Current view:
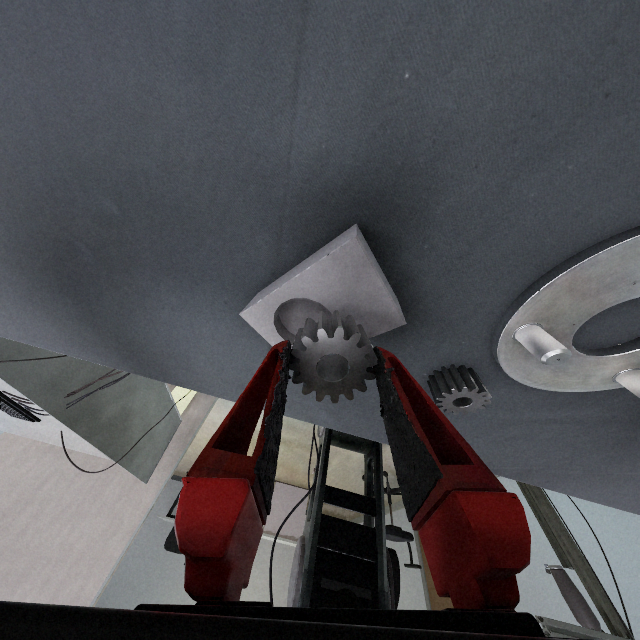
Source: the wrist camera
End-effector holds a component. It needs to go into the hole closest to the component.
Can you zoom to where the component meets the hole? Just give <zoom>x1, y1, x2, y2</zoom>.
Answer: <zoom>180, 180, 420, 420</zoom>
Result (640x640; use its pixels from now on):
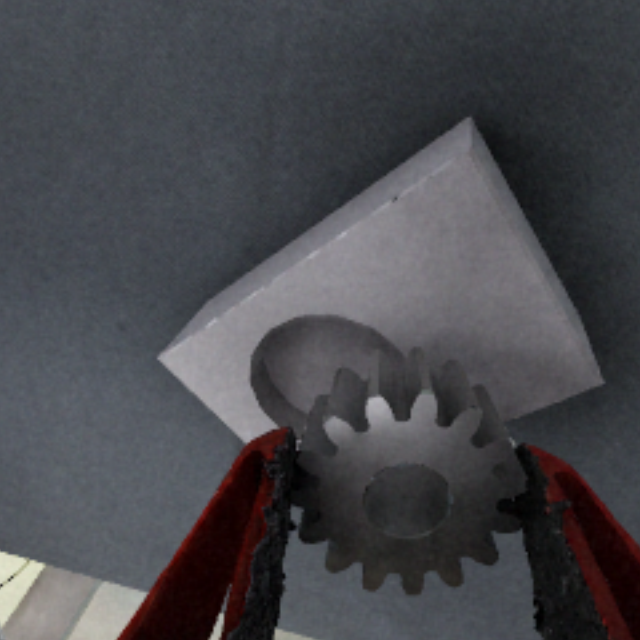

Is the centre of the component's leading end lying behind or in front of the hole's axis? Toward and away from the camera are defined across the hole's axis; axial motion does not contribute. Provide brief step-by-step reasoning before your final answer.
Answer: Leading end at (402, 436), hole at (331, 389)
Gap along the axis ≈ 17.8 mm
Pushed straight in, it lands at (409, 388)
Its miss has a component of 19.7 px toward the viewer
Scale that way ≈ 3.07 px/mm
Offset = 19.7 / 3.07 = 6.4 mm
Final answer: in front

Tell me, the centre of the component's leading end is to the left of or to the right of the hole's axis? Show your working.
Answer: Leading end at (402, 436), hole at (331, 389)
Gap along the axis ≈ 17.8 mm
Pushed straight in, it lands at (409, 388)
Its miss has a component of 75.2 px to the right
Scale that way ≈ 3.92 px/mm
Offset = 75.2 / 3.92 = 19.2 mm
Final answer: right

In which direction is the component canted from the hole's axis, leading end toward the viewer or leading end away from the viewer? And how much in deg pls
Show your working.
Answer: Leading end at (402, 436)
20 mm back along its center line: (406, 486)
If it were straight, that would be at (391, 508)
The difference has a component of 21.0 px toward the viewer
At about 3.56 px/mm, that's 21.0 / 3.56 = 5.9 mm
Its back end leans asin(5.9 / 20) = 17° that way, so its leading end points away from the viewer
Final answer: away, 17°

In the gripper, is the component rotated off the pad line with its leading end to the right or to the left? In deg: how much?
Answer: 0°

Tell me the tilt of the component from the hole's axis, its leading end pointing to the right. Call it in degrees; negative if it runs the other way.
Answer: -4

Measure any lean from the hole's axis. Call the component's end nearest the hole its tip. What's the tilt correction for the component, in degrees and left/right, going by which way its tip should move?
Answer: 4° right
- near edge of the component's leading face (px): (425, 347)
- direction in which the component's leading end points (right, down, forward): [0.02, -0.34, 0.94]
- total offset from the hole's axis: 20.2 mm
